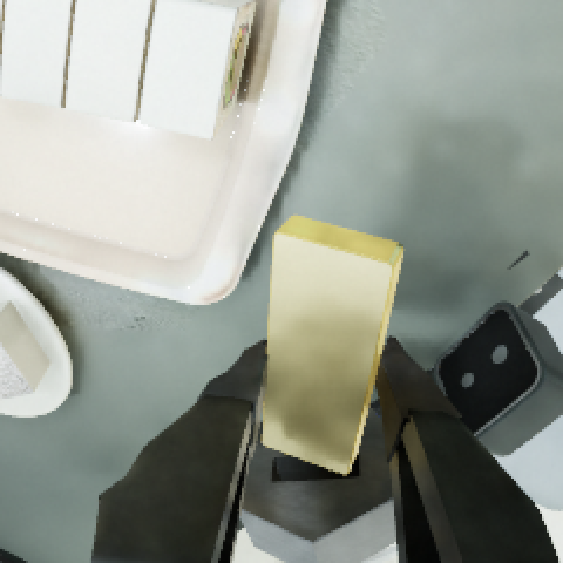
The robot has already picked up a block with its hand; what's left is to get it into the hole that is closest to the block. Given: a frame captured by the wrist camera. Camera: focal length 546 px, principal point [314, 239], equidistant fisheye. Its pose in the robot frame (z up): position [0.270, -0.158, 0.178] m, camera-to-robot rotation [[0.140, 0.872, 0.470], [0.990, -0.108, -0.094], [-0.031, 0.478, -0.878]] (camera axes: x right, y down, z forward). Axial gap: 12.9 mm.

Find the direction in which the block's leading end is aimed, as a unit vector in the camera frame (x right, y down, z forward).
[-0.09, 0.86, 0.50]
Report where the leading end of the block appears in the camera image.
[309, 449]
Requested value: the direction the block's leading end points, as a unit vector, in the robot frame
[0.97, -0.23, -0.03]
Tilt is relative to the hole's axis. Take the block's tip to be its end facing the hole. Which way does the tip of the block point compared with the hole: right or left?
Left
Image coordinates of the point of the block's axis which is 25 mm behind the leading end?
[317, 396]
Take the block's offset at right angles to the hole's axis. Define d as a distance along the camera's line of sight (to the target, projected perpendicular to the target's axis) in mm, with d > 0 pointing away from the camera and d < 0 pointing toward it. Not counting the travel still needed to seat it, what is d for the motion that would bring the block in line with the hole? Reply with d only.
3
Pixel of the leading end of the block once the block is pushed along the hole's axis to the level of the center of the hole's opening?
[316, 473]
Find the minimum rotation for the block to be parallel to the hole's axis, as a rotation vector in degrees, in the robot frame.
[0, -2, 14]
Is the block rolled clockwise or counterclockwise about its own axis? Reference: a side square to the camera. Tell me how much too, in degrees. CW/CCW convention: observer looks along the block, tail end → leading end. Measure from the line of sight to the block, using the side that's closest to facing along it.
14.9° clockwise
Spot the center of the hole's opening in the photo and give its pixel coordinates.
[315, 467]
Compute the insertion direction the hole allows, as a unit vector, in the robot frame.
[1.00, 0.02, 0.00]
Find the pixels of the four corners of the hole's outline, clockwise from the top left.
[273, 457], [359, 451], [359, 476], [270, 482]
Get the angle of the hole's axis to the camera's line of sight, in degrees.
38.7
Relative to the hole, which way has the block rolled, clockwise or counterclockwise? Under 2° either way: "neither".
clockwise
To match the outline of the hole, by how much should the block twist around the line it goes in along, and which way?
Anticlockwise, 19.1°.
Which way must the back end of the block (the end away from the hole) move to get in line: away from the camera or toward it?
Away from the camera
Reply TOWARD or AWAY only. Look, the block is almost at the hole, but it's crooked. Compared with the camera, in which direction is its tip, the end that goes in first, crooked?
AWAY
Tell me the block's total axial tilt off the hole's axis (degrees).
14.5
